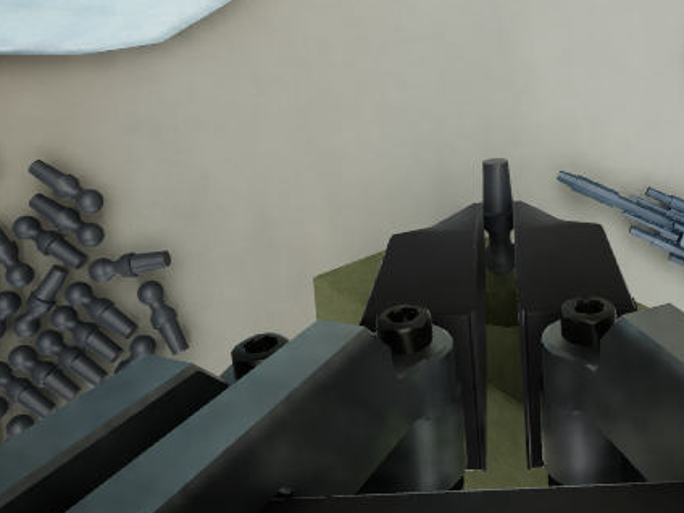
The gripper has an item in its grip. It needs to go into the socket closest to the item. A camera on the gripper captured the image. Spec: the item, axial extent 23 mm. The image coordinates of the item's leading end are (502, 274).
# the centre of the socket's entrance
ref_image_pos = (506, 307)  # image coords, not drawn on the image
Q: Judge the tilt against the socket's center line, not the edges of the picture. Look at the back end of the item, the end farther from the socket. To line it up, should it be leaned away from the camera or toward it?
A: Toward it

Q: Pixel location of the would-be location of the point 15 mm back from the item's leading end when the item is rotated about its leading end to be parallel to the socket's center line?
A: (502, 203)

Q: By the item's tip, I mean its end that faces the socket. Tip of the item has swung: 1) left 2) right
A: 2

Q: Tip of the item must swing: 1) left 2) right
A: 1

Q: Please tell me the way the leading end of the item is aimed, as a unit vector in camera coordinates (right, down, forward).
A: [0.06, 0.96, 0.27]

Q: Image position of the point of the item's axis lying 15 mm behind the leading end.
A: (497, 201)

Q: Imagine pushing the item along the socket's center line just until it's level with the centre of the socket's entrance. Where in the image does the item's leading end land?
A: (501, 281)

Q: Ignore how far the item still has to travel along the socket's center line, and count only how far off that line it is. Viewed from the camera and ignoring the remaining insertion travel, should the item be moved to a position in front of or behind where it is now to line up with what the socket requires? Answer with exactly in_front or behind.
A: in_front

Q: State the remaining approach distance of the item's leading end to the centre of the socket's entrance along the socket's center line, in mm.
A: 1.6 mm

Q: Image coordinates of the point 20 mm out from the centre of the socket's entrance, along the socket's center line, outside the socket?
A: (508, 206)
